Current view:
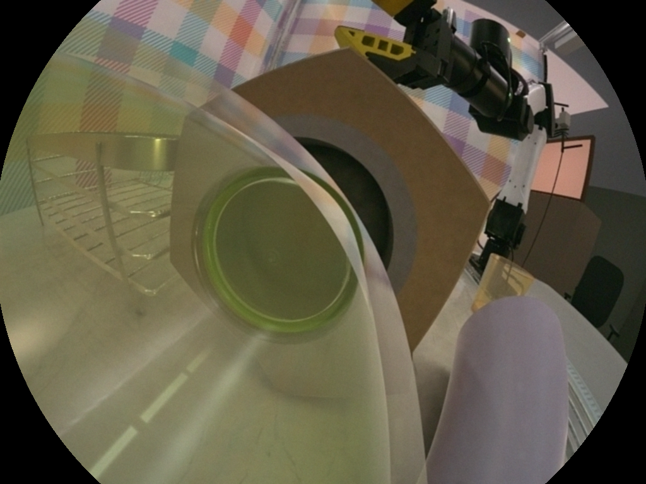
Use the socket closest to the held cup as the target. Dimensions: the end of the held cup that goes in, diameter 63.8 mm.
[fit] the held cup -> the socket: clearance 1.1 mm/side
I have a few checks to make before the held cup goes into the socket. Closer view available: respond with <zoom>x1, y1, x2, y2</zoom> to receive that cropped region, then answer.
<zoom>120, 60, 490, 430</zoom>
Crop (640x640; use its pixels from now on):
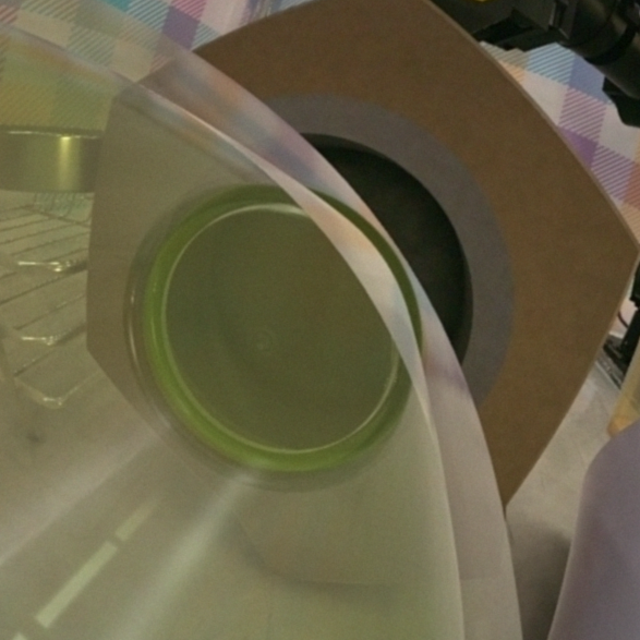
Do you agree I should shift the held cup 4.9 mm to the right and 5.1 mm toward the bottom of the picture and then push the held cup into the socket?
No. That move goes the wrong way. Tilt the held cup's rear end 4° toward the bottom of the picture, pivoting on its leading end. Shift the held cup 4.9 mm to the right and 5.1 mm toward the top of the picture. Then slide it straight in.
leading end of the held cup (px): (270, 336)
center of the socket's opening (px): (295, 310)
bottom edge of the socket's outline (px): (303, 451)
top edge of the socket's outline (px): (291, 133)
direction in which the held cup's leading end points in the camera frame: [0.21, -0.23, 0.95]
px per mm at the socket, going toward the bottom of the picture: 5.0
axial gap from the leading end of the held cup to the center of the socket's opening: 1.8 mm
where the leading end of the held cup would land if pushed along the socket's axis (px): (273, 333)
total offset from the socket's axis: 7.0 mm
